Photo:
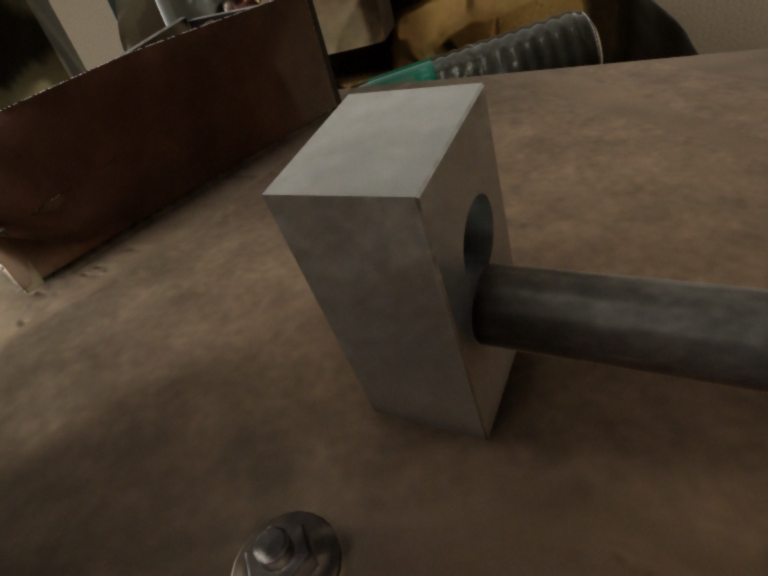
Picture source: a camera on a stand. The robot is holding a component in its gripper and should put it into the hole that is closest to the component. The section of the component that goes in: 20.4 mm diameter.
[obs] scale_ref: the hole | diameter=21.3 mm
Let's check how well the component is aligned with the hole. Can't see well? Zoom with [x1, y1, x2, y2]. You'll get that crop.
[328, 80, 768, 520]
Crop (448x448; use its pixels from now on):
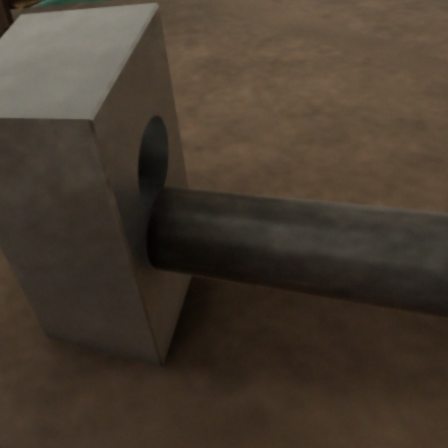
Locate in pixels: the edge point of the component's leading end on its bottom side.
(155, 269)
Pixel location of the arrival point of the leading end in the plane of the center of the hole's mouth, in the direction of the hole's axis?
(157, 227)
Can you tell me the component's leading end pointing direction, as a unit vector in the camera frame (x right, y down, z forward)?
[-0.87, -0.12, 0.48]
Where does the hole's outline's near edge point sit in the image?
(138, 158)
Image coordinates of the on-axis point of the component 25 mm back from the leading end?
(270, 242)
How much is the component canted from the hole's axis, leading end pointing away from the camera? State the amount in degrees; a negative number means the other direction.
+1
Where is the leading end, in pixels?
(160, 227)
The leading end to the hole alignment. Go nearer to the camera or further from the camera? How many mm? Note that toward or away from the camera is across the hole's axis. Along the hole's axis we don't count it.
6.5 mm nearer
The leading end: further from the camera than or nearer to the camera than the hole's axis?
further
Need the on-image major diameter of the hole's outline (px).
93
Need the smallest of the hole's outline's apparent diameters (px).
30
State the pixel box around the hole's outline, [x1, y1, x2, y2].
[138, 115, 168, 207]
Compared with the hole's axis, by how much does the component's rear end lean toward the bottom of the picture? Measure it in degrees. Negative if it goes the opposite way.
+1
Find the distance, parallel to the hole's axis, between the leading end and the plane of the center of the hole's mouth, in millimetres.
0.8 mm
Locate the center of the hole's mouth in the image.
(154, 162)
